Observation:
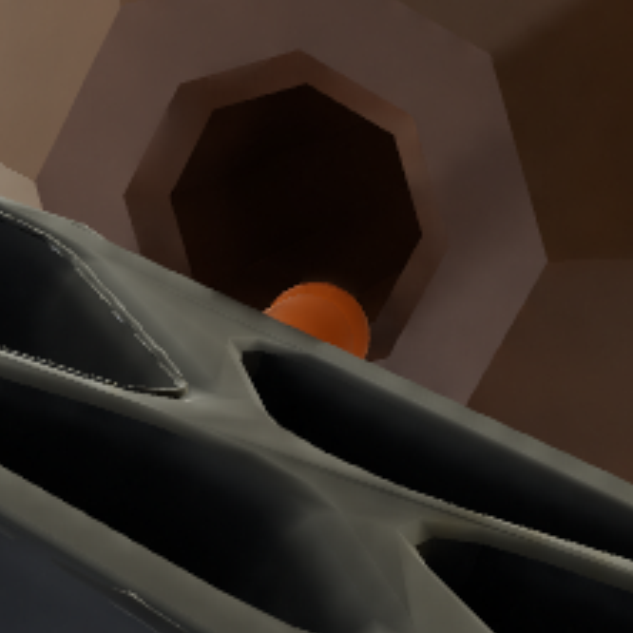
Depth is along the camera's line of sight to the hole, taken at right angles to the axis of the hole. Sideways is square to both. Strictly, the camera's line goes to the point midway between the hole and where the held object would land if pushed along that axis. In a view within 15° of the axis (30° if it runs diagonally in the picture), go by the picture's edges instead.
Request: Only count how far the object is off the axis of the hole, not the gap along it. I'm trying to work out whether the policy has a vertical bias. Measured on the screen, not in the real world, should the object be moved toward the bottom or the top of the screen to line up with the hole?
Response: Top
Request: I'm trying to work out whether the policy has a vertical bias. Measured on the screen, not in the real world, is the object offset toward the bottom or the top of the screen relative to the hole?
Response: Bottom
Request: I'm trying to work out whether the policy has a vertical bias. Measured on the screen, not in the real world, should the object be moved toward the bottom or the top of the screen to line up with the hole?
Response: Top
